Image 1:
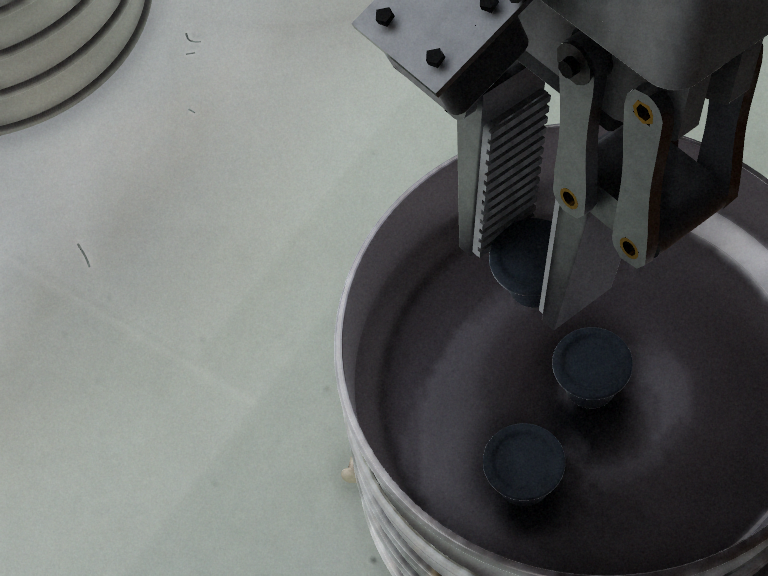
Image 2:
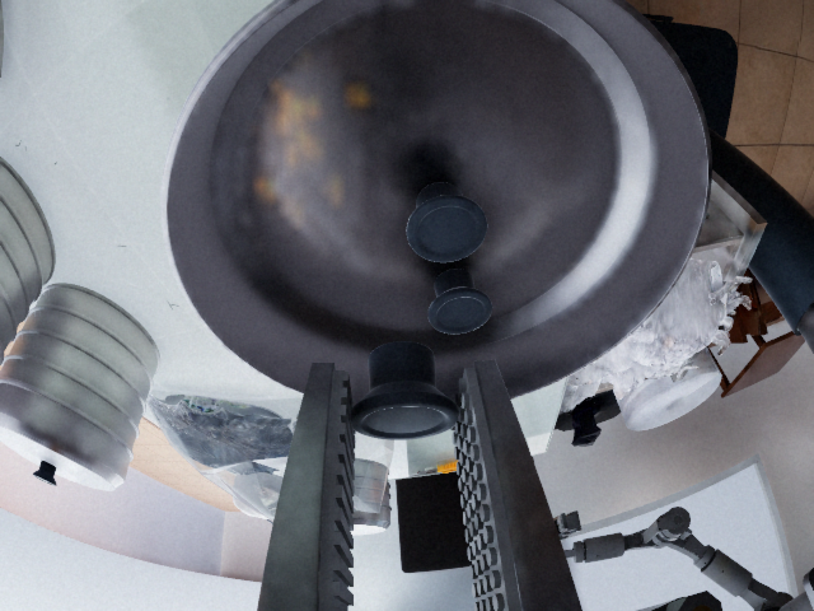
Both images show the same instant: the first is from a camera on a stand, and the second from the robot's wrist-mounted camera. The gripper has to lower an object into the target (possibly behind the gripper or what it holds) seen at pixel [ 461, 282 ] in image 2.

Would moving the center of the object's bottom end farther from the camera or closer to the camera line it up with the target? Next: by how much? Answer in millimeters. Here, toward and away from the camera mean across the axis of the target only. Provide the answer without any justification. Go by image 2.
5 mm closer

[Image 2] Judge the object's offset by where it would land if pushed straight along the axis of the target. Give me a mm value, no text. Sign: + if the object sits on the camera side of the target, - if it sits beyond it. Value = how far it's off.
-5

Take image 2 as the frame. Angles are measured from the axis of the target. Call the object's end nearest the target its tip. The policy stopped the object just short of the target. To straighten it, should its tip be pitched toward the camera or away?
Its tip should be pitched away from the camera.

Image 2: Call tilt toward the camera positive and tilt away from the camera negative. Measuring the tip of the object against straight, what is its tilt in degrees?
+4°

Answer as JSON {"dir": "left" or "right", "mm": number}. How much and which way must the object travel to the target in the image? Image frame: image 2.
{"dir": "right", "mm": 18}

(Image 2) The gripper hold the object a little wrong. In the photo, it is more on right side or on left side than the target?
Left side

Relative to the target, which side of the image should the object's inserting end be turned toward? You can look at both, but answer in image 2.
Left

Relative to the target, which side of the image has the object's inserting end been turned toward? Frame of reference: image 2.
Right
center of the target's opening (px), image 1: [594, 333]
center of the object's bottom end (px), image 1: [535, 283]
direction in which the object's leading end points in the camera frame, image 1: [0.14, 0.48, 0.87]
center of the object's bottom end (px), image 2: [401, 358]
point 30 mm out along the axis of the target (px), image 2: [484, 380]
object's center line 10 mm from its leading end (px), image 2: [403, 395]
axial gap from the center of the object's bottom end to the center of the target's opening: 18 mm
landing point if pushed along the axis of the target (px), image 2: [397, 304]
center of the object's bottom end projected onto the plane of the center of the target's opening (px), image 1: [535, 314]

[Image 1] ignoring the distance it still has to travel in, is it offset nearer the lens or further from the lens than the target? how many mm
further from the lens, 5 mm

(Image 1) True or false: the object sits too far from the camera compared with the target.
True

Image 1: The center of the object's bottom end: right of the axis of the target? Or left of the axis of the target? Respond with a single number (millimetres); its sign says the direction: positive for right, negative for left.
-18

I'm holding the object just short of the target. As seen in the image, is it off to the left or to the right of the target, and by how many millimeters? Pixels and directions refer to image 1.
To the left, 18 mm

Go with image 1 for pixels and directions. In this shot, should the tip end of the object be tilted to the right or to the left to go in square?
It should be tilted to the left.
